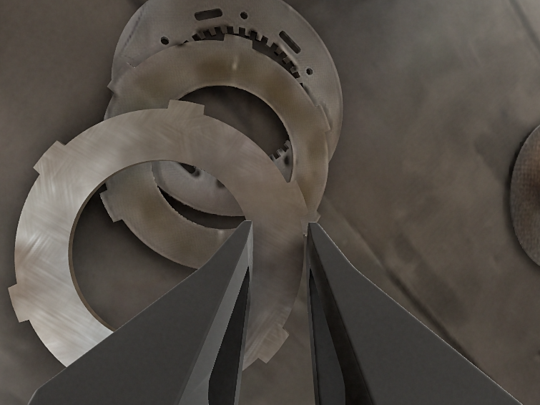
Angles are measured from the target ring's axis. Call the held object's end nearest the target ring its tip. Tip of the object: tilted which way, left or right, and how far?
19° to the right
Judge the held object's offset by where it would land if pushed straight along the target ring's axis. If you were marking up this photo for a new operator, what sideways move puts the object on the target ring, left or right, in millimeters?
Right, 26.6 mm
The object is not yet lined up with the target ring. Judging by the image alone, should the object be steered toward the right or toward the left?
Toward the right
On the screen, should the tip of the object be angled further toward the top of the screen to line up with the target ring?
Yes
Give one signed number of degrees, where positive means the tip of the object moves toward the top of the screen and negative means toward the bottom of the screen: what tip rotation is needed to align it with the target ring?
6
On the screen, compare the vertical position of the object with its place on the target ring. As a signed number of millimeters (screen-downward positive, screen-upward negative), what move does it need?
-33.1 mm
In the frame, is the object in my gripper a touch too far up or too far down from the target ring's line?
down
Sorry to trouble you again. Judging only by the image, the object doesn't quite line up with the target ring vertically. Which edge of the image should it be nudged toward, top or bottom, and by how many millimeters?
Top, 33.1 mm
